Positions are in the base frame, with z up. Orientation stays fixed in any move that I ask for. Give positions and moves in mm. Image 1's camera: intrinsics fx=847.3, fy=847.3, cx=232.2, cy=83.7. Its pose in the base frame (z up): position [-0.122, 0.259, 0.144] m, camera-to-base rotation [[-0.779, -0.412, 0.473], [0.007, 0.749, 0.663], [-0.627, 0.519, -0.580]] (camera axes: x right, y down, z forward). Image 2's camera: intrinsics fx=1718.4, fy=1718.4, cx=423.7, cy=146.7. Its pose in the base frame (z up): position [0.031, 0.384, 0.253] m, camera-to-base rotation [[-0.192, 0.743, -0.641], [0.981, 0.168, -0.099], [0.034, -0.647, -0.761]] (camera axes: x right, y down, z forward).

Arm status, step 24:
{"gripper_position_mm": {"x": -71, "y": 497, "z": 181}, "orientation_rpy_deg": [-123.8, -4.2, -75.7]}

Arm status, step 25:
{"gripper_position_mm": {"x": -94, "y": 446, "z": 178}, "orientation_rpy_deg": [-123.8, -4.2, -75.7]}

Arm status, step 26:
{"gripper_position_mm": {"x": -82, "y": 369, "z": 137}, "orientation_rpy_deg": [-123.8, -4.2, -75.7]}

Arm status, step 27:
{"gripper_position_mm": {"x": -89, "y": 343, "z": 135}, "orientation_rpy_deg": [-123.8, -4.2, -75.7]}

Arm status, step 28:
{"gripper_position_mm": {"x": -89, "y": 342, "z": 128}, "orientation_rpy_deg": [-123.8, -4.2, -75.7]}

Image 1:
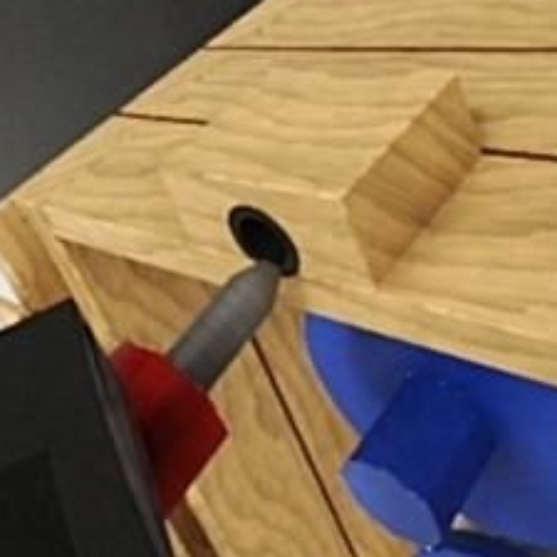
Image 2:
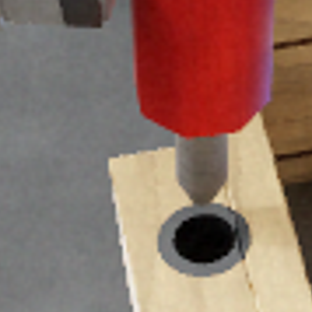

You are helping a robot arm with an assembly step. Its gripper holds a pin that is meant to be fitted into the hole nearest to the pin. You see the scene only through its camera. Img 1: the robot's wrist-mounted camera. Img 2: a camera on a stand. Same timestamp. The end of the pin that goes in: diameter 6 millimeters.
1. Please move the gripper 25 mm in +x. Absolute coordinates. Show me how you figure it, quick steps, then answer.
Now at {"x": -89, "y": 342, "z": 128}
Move by {"x": 25, "y": 0, "z": 0}
x: -89 + 25 = -64
y: 342 + 0 = 342
z: 128 + 0 = 128
Answer: {"x": -64, "y": 342, "z": 128}
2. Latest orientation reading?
[-123.8, -4.2, -75.7]
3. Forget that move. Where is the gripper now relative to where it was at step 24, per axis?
{"x": -18, "y": -155, "z": -53}
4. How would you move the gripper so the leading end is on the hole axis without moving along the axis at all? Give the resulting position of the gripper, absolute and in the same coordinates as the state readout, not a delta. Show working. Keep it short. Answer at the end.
Now at {"x": -89, "y": 342, "z": 128}
Move by {"x": 4, "y": 1, "z": 0}
x: -89 + 4 = -85
y: 342 + 1 = 343
z: 128 + 0 = 128
Answer: {"x": -85, "y": 343, "z": 128}
